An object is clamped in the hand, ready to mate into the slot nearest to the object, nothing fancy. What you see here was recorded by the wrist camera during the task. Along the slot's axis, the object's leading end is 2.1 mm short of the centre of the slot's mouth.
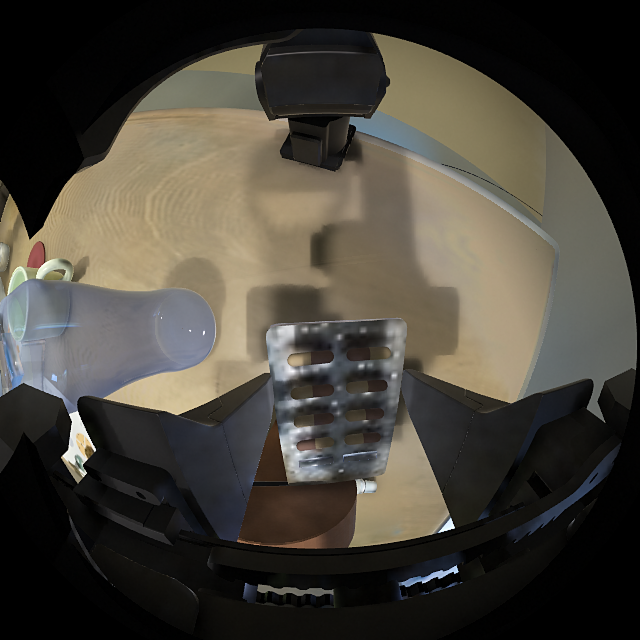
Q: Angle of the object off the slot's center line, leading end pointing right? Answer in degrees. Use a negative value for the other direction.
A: 1
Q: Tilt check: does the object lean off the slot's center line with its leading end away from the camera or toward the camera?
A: Away
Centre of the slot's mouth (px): (276, 484)
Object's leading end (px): (337, 481)
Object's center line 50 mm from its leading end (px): (339, 423)
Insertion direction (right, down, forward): [0.04, 1.00, 0.04]
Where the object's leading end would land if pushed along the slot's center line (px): (337, 484)
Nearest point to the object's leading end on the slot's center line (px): (275, 482)
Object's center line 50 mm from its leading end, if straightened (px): (336, 409)
